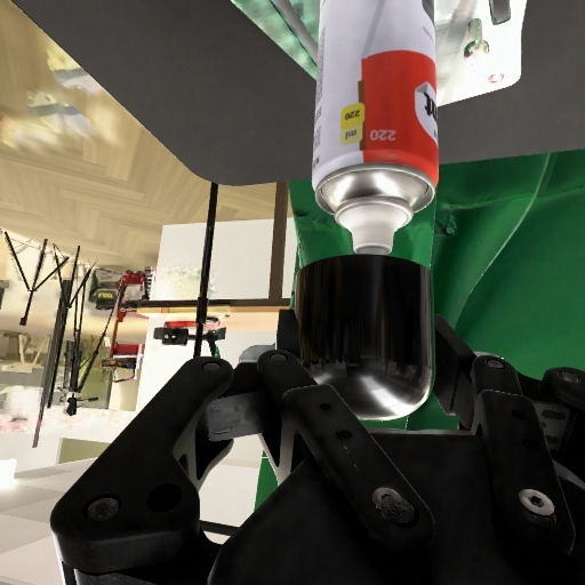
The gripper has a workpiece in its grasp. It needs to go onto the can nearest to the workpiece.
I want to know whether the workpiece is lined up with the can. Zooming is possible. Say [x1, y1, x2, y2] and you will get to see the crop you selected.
[250, 180, 470, 400]
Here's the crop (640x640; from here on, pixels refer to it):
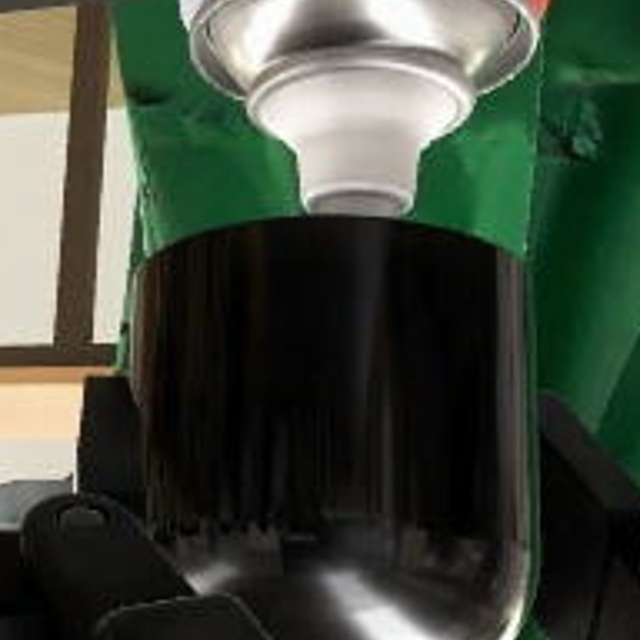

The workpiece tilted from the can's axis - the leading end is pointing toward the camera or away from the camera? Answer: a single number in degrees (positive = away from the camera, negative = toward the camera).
5

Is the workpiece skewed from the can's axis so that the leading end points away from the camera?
Yes

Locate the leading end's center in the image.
[328, 292]

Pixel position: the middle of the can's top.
[357, 208]

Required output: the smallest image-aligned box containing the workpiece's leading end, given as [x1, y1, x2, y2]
[132, 213, 533, 350]

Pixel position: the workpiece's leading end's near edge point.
[326, 213]

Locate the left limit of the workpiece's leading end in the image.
[135, 291]

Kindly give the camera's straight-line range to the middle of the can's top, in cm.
17.7 cm

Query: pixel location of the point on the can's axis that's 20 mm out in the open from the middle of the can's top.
[355, 346]

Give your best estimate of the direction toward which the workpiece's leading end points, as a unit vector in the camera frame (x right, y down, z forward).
[0.06, -0.95, 0.31]

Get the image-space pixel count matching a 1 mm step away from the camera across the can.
2.3

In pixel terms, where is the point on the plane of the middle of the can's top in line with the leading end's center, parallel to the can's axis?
[329, 200]
